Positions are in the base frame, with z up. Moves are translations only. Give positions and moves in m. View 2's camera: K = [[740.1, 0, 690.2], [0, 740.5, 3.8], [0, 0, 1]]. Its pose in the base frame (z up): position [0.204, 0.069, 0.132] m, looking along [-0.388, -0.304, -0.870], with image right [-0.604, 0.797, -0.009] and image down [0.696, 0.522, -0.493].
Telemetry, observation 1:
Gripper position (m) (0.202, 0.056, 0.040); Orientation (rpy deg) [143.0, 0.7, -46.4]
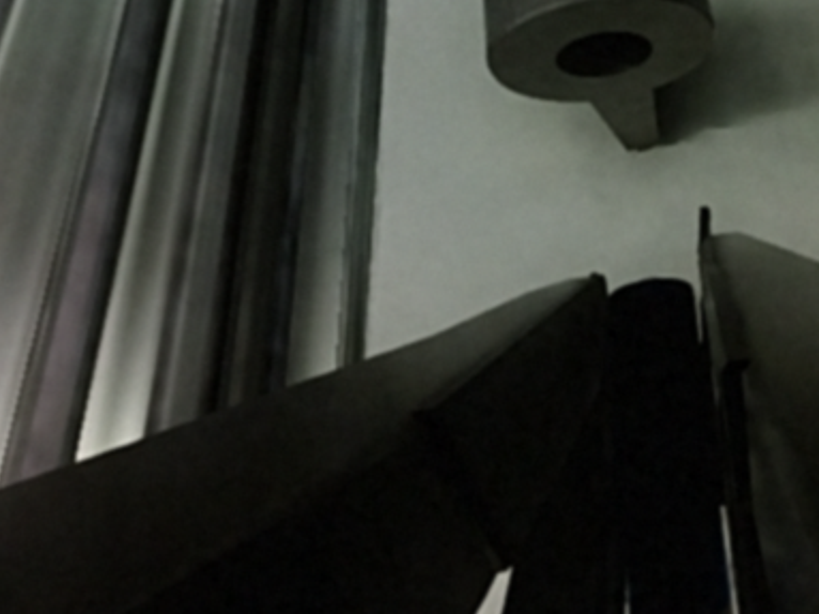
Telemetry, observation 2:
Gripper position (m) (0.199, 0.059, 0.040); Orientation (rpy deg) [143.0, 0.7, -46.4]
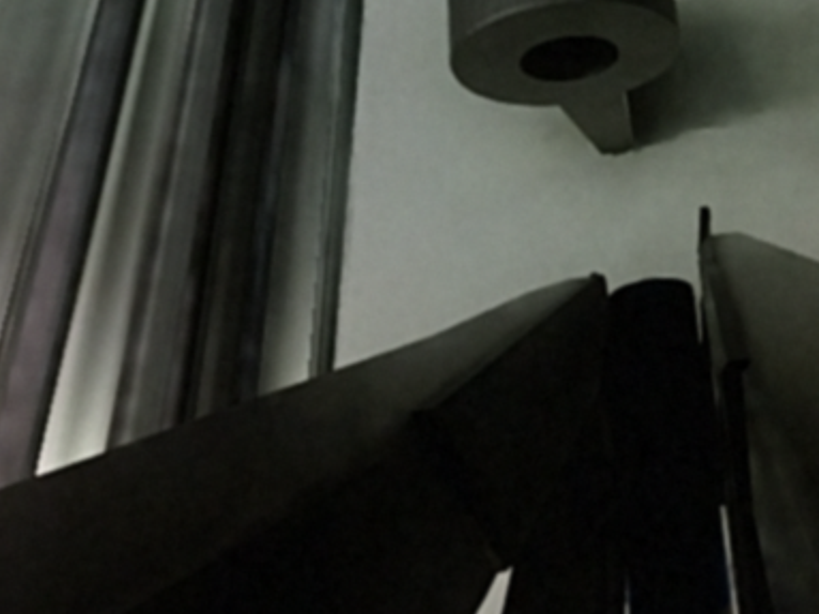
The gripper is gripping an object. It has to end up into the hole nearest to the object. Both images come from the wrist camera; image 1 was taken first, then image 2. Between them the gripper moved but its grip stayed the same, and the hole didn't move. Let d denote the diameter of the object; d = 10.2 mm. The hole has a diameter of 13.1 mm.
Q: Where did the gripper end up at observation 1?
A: (0.202, 0.056, 0.040)
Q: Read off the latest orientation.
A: [143.0, 0.7, -46.4]
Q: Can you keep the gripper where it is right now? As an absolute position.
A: (0.199, 0.059, 0.040)
